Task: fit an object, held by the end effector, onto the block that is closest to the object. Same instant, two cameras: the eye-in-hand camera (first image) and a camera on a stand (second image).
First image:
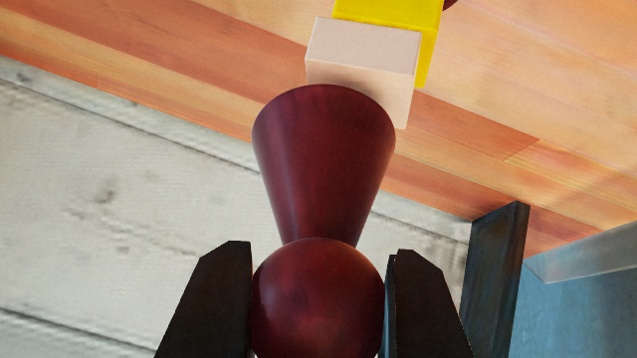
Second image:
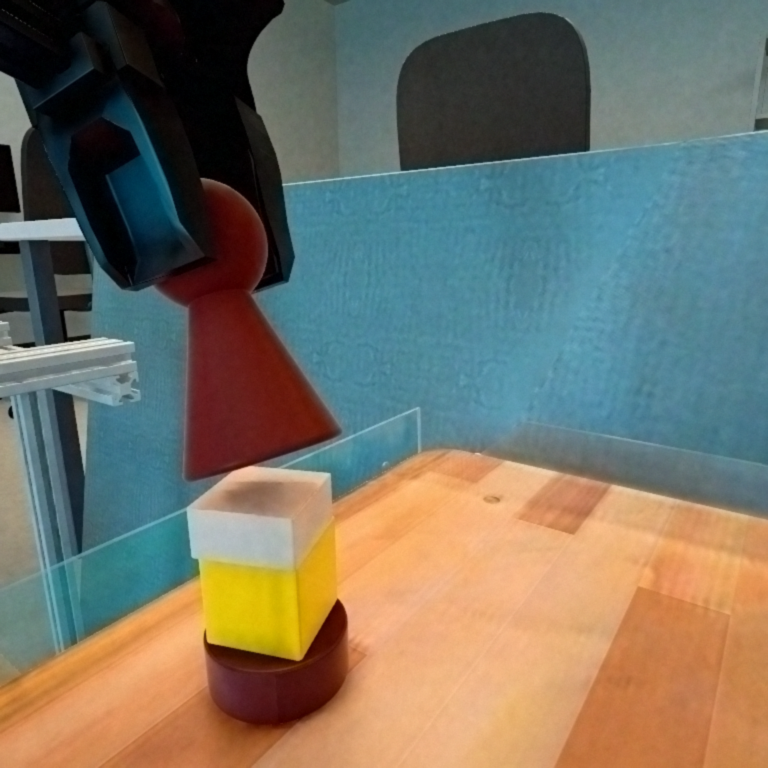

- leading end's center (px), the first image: [323, 138]
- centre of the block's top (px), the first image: [357, 97]
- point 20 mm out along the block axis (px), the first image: [342, 161]
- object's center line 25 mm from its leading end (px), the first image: [321, 206]
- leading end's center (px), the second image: [266, 458]
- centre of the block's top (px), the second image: [263, 488]
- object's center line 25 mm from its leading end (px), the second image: [238, 361]
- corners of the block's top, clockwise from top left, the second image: [184, 507], [239, 464], [332, 472], [292, 519]
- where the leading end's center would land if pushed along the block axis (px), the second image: [269, 502]
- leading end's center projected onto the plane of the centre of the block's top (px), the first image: [332, 102]
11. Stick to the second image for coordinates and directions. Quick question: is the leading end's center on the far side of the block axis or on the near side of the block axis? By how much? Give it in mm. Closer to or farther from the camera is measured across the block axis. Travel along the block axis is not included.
8.8 mm to the near side
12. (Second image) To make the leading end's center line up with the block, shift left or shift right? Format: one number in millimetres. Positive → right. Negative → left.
-1.4
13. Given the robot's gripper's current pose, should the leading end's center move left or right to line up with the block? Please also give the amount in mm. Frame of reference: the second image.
1.4 mm left
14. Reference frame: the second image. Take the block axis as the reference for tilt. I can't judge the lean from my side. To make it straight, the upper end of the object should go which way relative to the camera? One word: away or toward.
toward
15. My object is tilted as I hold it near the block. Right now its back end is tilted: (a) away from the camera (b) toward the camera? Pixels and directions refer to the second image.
a
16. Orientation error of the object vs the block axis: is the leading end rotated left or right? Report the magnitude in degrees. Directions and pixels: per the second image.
12° right
